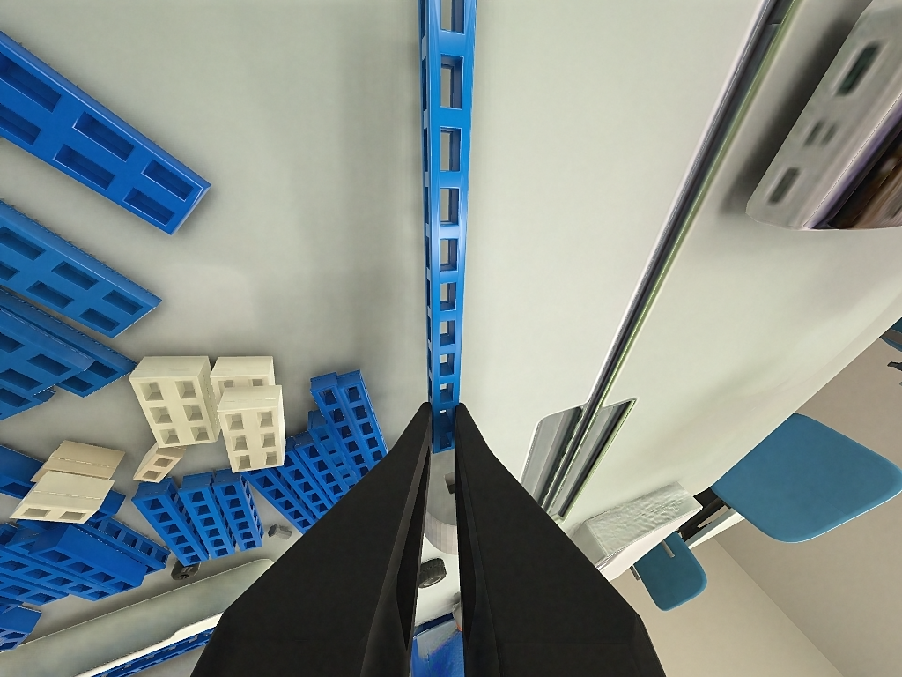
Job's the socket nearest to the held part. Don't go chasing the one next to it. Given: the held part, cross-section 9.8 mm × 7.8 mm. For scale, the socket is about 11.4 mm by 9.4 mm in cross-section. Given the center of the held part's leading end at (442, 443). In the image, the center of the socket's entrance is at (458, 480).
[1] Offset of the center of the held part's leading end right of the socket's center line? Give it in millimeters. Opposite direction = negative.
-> -7
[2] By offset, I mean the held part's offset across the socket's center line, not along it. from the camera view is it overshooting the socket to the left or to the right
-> to the left
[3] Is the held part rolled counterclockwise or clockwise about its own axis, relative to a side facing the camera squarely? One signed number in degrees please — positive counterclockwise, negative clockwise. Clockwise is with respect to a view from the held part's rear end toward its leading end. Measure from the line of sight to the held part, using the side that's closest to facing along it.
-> 18
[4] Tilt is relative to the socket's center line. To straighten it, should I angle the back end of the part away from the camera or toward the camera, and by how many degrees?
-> Toward the camera, 8 degrees
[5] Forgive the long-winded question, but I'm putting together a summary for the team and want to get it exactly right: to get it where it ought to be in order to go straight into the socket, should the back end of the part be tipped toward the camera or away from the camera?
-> Toward
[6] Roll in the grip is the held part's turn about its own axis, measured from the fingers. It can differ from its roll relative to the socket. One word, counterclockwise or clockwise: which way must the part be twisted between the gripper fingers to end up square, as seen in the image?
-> clockwise
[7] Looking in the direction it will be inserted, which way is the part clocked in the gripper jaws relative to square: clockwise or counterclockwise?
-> Counterclockwise
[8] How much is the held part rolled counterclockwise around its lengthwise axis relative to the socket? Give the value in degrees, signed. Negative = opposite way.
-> -1
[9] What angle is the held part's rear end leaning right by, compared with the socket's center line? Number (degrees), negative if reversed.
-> 0
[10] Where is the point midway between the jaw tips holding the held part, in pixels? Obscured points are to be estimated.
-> (443, 414)
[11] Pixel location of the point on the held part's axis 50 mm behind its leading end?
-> (443, 334)
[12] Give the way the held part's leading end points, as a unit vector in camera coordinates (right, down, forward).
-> [-0.02, 0.87, 0.49]
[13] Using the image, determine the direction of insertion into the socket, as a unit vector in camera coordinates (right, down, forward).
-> [-0.02, 0.80, 0.60]
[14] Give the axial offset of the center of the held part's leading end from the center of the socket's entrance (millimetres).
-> 30 mm
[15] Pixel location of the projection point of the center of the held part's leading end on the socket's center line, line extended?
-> (460, 443)
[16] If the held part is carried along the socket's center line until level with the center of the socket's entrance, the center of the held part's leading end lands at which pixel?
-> (442, 480)
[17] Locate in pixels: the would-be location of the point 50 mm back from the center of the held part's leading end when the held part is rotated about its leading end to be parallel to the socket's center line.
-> (443, 346)
